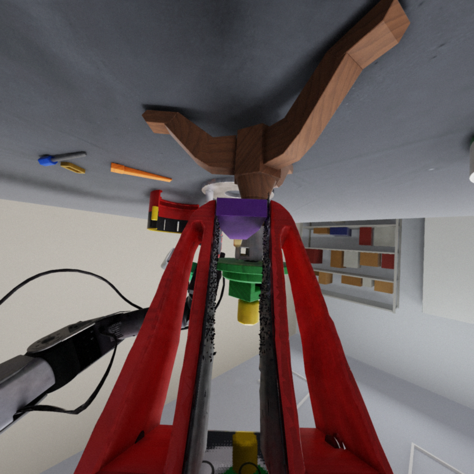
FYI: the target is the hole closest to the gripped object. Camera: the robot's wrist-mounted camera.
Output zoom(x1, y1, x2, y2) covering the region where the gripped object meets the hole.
zoom(190, 180, 290, 280)
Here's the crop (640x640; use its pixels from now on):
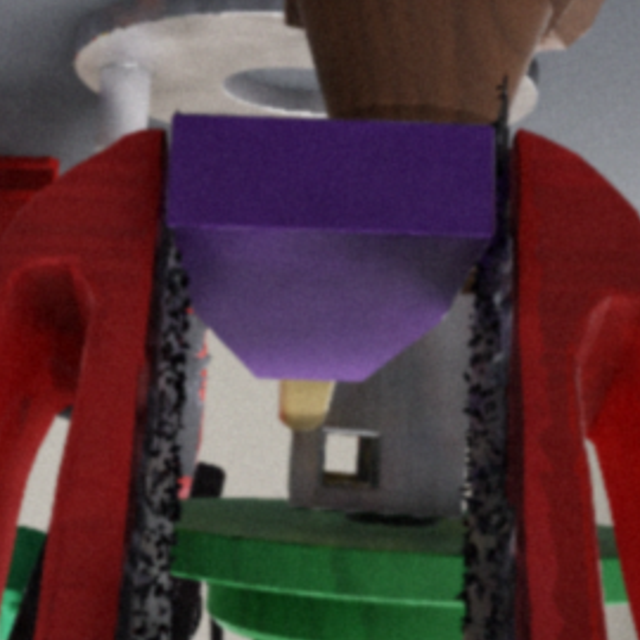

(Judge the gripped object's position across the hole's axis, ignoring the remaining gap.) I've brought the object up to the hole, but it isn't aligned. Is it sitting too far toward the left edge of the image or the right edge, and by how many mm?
The left edge, 5.5 mm

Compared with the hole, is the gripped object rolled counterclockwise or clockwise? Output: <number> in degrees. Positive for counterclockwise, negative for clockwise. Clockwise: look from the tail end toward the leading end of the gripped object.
2.2

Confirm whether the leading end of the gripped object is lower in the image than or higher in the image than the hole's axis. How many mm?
Higher, 5.7 mm

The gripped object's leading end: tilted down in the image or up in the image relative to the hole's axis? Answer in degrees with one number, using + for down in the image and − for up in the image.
8.6
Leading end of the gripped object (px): [301, 409]
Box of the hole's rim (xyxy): [321, 432, 376, 487]
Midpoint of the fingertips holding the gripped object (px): [326, 182]
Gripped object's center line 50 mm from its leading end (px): [316, 296]
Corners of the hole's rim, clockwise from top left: [325, 432], [376, 435], [373, 487], [321, 483]
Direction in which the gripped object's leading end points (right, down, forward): [-0.02, 0.19, 0.98]

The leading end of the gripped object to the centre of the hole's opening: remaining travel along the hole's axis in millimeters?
Unclear from nearly end-on: about 0 to 10 mm. A look from the side would settle it.
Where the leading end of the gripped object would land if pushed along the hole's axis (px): [300, 409]
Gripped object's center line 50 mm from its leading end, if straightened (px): [315, 405]
